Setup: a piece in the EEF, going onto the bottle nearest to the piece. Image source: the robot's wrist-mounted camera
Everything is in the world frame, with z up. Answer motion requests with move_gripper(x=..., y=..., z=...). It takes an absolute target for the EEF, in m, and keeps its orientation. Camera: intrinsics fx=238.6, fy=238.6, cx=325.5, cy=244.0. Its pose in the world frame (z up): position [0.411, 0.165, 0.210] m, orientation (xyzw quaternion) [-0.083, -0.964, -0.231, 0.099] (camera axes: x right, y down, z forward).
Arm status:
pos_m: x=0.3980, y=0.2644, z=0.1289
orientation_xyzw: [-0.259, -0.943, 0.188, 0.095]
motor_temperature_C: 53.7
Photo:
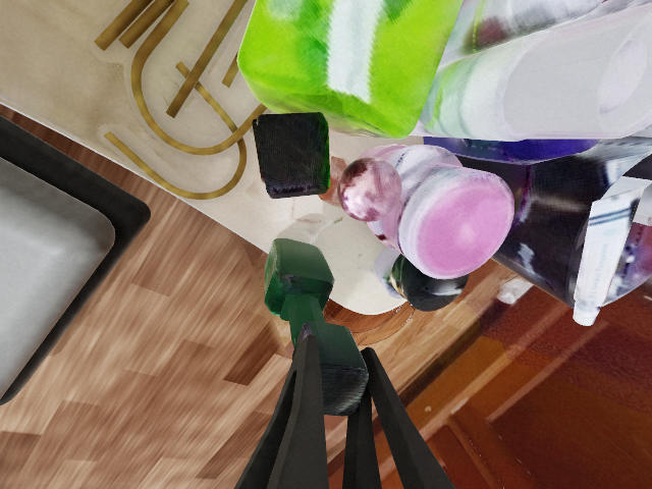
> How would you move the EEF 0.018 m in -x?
move_gripper(x=0.3800, y=0.2644, z=0.1289)
